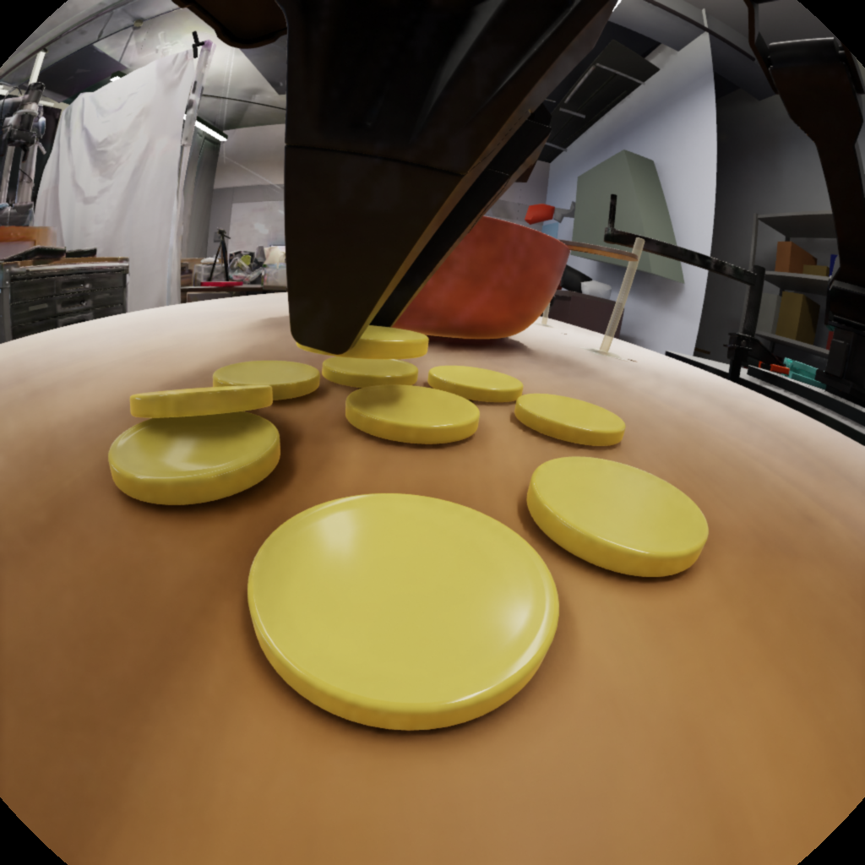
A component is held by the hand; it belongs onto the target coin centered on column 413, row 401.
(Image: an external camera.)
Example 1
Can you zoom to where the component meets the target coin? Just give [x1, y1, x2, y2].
[160, 200, 560, 600]
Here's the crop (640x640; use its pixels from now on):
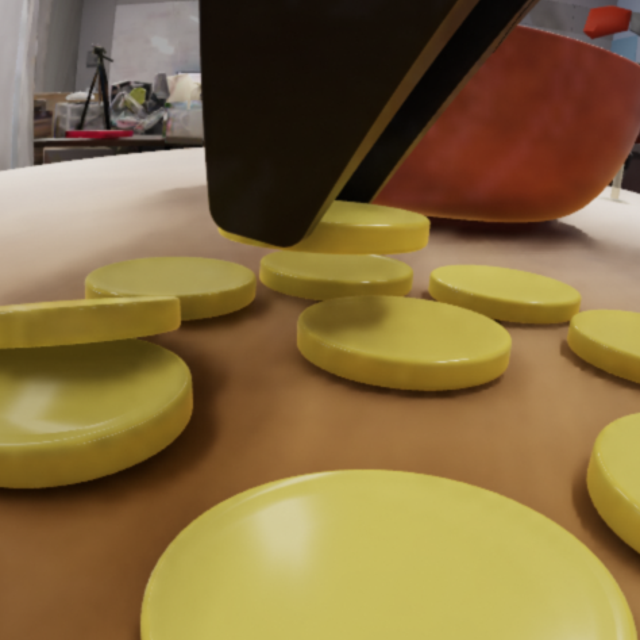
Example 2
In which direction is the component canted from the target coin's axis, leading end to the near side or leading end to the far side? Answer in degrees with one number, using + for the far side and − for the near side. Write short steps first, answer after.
If it were straight, the component would be seen about 81° from end-on
It's seen about 81° from end-on
Its upper end leans 81 - 81 = 0°
Answer: 0
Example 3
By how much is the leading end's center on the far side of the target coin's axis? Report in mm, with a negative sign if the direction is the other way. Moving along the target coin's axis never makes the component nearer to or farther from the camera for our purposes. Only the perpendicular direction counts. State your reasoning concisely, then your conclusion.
Leading end at (322, 235), target coin at (405, 322)
Gap along the axis ≈ 9.7 mm
Pushed straight on, it lands at (318, 304)
Its miss has a component of 10.6 px to the far side
Scale that way ≈ 2.07 px/mm
Offset = 10.6 / 2.07 = 5.1 mm
Answer: 5.1
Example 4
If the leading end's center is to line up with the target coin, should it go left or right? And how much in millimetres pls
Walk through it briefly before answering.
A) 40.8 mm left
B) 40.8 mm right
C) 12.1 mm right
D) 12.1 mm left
Leading end at (322, 235), target coin at (405, 322)
Gap along the axis ≈ 9.7 mm
Pushed straight on, it lands at (318, 304)
Its miss has a component of 89.1 px left
Scale that way ≈ 7.37 px/mm
Offset = 89.1 / 7.37 = 12.1 mm
Answer: C
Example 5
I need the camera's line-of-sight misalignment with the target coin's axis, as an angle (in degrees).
73°
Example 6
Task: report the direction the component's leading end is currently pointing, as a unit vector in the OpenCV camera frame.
[-0.12, 0.93, 0.34]
